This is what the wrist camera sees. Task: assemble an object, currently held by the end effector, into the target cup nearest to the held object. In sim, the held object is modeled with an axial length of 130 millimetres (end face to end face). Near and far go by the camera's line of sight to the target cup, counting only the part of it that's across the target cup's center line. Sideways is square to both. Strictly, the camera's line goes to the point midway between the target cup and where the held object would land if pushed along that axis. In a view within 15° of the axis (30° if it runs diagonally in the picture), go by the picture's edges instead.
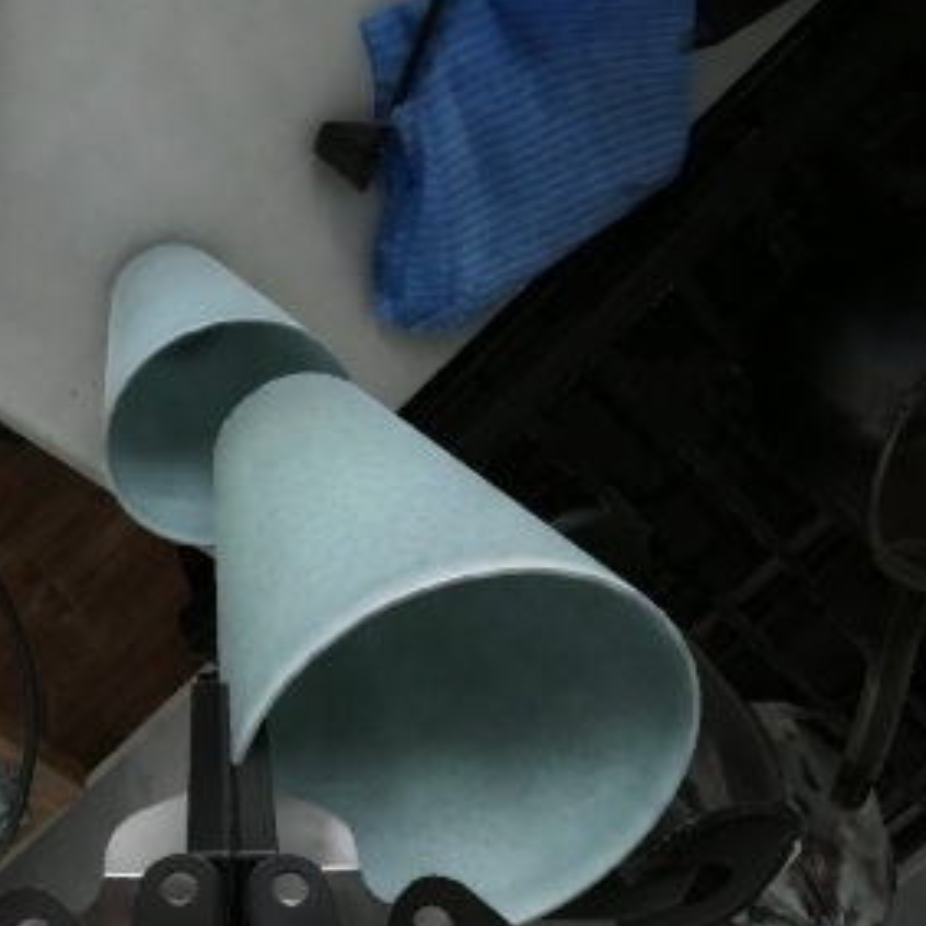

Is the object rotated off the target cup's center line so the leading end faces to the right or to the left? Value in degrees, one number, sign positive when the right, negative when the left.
1

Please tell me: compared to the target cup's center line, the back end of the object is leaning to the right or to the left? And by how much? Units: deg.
left, 1°

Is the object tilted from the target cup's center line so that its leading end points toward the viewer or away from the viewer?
away

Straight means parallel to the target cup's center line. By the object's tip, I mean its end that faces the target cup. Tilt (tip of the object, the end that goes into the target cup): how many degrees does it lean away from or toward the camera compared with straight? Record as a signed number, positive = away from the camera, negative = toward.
6°

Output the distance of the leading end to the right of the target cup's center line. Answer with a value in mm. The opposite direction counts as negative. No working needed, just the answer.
17

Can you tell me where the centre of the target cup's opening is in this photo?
(235, 440)

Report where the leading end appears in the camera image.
(300, 453)

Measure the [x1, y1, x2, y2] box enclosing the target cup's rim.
[106, 323, 354, 543]

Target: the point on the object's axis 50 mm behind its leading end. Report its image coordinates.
(344, 538)

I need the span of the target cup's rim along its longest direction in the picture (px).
253 px

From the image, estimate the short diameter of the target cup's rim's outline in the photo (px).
211 px

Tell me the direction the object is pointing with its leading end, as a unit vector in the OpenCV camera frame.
[-0.18, -0.37, 0.91]

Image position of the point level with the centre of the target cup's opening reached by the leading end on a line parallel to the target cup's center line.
(281, 420)

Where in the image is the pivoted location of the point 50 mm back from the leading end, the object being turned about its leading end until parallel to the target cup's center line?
(355, 550)
